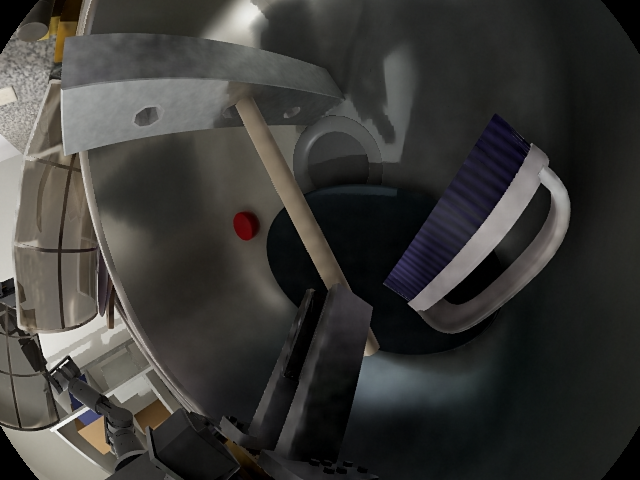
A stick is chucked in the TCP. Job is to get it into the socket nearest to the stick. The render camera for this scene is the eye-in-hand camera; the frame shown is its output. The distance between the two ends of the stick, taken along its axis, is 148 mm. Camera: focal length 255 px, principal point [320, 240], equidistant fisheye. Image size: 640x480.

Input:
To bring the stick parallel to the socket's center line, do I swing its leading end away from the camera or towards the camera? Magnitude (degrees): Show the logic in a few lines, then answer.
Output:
If it were straight, the stick would be seen about 58° from end-on
It's seen about 58° from end-on
Its tail end leans 58 - 58 = 0°
So: 0°
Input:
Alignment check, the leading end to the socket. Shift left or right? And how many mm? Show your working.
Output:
Leading end at [244, 103], socket at [233, 111]
Gap along the axis ≈ 0.9 mm
Pushed straight in, it lands at [244, 101]
Its miss has a component of 13.1 px right
Scale that way ≈ 1.85 px/mm
Offset = 13.1 / 1.85 = 7.1 mm
So: 7.1 mm left
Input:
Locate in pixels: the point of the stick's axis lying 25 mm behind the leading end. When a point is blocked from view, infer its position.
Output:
[262, 139]
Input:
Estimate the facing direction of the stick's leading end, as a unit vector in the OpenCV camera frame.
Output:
[-0.45, -0.89, -0.05]
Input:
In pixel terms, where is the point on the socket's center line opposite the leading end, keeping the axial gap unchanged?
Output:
[234, 112]
